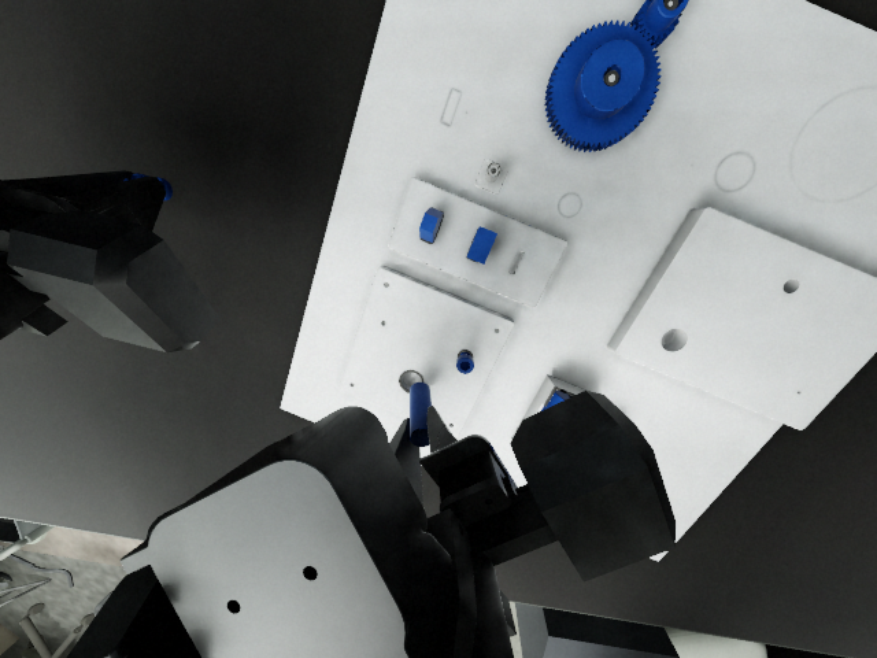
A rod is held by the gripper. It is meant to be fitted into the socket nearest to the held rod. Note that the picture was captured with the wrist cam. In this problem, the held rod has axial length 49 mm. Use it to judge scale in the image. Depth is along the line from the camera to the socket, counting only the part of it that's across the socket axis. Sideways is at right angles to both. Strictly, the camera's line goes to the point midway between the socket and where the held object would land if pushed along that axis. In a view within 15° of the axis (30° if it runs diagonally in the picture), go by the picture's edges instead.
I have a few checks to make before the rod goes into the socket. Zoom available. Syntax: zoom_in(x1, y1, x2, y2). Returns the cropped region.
zoom_in(350, 330, 490, 470)
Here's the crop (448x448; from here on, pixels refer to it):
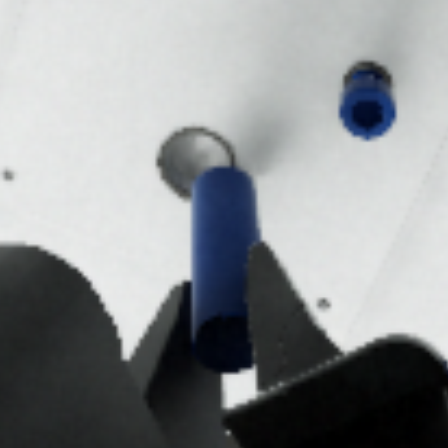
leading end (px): [223, 191]
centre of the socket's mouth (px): [197, 165]
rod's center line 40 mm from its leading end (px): [230, 311]
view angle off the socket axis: 28 deg
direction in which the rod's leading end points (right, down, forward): [-0.10, -0.41, 0.91]
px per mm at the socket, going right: 3.9
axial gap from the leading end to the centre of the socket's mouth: 9.4 mm
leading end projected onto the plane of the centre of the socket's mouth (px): [229, 173]
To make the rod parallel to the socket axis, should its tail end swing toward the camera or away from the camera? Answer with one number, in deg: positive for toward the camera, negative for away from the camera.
5
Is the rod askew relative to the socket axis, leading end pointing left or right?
left
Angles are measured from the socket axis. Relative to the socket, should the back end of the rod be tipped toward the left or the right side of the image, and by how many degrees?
Toward the left side, 14 degrees
